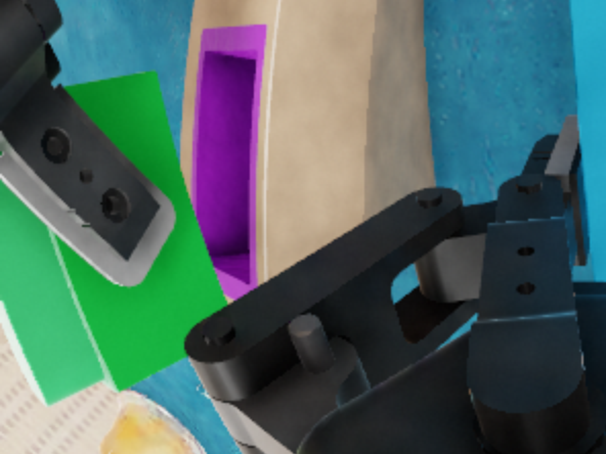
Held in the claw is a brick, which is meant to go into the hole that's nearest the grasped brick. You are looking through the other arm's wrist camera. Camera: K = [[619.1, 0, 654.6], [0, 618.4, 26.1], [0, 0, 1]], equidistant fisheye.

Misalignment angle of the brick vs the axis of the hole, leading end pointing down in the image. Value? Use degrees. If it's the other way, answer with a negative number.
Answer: -16
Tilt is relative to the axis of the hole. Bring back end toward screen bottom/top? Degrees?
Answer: Toward screen top, 16°
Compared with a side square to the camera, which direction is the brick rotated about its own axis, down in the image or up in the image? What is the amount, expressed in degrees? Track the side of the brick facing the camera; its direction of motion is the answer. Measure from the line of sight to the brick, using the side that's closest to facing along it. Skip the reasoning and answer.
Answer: 5° down
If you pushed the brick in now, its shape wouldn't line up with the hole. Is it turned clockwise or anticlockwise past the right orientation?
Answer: It's turned anticlockwise past it.
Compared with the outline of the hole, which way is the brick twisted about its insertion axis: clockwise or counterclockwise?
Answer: It's twisted counterclockwise.
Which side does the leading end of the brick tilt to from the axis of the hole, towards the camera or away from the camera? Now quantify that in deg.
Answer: 1° away
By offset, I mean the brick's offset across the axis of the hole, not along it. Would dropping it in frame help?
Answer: No
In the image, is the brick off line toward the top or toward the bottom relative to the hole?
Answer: Toward the bottom
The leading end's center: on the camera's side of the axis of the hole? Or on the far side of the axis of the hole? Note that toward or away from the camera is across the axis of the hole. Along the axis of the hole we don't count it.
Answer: camera's side
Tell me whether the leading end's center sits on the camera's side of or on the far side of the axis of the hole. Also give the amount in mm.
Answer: 23.0 mm to the camera's side
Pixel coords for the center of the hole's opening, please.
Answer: (221, 162)
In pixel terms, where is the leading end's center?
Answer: (167, 205)
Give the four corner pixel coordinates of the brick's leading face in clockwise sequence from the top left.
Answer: (116, 91), (156, 69), (239, 329), (187, 317)
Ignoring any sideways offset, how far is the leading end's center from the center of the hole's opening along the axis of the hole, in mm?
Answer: 29.0 mm
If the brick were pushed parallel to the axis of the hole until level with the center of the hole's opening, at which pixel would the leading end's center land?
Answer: (260, 204)
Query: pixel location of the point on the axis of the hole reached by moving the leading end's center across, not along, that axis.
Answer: (136, 157)
